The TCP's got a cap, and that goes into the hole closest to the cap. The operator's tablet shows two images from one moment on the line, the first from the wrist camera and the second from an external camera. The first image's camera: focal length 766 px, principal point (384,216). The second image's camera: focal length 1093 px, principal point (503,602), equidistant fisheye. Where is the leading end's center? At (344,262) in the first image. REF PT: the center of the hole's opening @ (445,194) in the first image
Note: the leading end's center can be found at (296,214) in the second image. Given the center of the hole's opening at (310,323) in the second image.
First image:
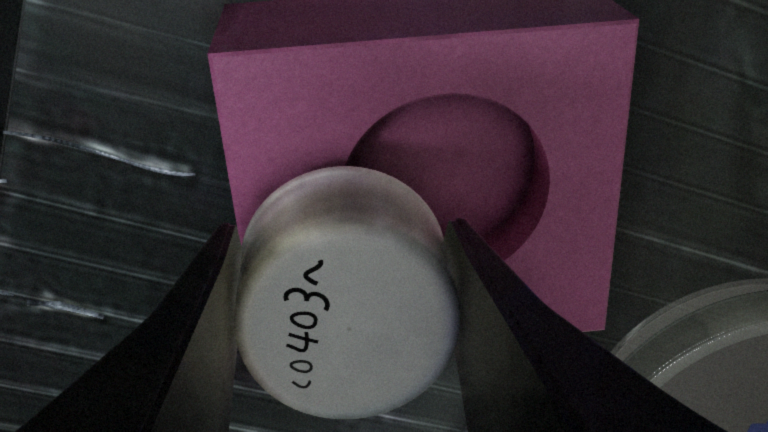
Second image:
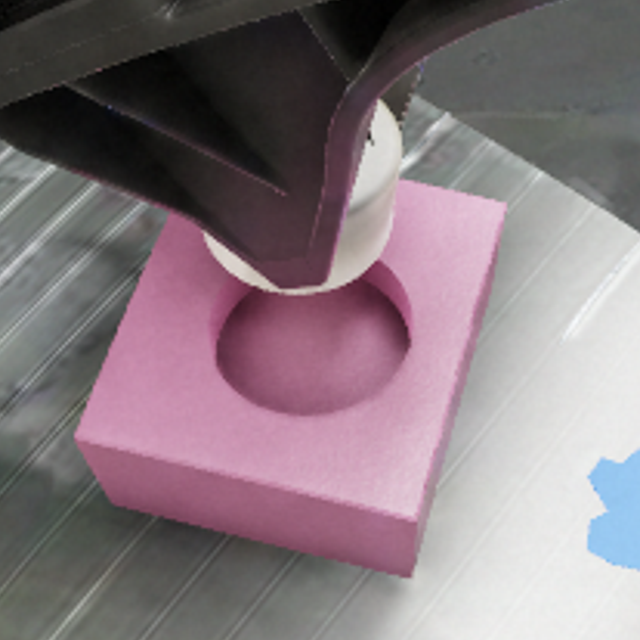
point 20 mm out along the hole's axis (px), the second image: (304,270)
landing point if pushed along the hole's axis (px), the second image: (298,232)
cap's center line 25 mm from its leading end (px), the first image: (349,327)
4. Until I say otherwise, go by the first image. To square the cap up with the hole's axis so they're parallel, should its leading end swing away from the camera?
no
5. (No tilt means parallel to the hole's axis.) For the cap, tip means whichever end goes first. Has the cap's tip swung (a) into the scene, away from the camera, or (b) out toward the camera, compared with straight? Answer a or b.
a
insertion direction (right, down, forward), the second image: [-0.11, 0.29, 0.95]
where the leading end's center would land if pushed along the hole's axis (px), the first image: (342,244)
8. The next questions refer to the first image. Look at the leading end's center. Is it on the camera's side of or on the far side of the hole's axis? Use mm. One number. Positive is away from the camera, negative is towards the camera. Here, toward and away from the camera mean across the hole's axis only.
6.5
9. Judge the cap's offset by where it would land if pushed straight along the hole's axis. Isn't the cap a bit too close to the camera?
No
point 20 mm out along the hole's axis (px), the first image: (463,245)
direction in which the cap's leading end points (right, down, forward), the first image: [-0.08, -0.39, 0.92]
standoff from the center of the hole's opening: 6.8 mm
